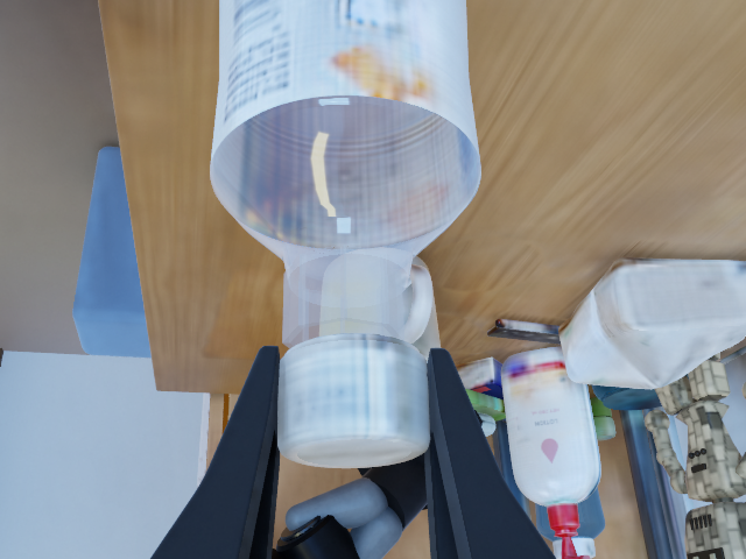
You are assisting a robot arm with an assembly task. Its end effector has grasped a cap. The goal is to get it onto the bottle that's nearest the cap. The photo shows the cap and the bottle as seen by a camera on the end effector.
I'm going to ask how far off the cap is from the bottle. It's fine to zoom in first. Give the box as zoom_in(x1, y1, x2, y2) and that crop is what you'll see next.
zoom_in(250, 260, 470, 480)
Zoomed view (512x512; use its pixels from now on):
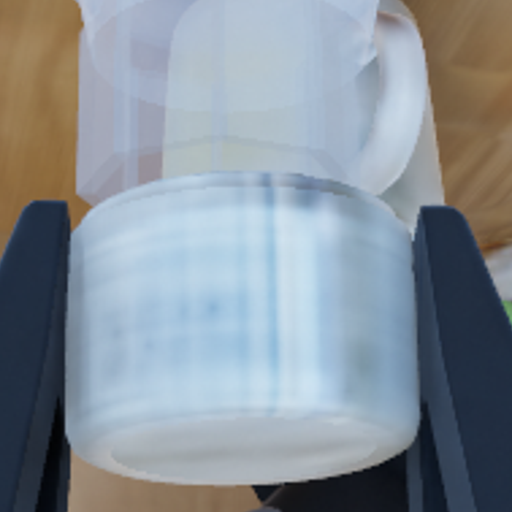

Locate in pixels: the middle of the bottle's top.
(219, 191)

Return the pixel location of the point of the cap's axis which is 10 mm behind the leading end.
(241, 339)

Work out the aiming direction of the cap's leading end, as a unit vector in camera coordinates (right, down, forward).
[-0.03, -0.90, 0.44]

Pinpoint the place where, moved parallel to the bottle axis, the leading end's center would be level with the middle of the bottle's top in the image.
(238, 199)

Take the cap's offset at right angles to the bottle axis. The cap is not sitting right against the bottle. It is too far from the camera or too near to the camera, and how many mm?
Too far from the camera, by 1.8 mm.

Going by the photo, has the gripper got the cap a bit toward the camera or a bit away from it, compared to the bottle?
A bit away from the camera, 1.8 mm.

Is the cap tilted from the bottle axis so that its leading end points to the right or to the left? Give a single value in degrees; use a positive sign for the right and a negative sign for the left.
0

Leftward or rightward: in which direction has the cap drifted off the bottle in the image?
Rightward

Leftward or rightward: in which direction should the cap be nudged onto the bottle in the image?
Leftward

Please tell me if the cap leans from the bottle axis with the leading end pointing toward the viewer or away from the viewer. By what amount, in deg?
1° toward

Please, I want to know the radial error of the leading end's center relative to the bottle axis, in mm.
2.4
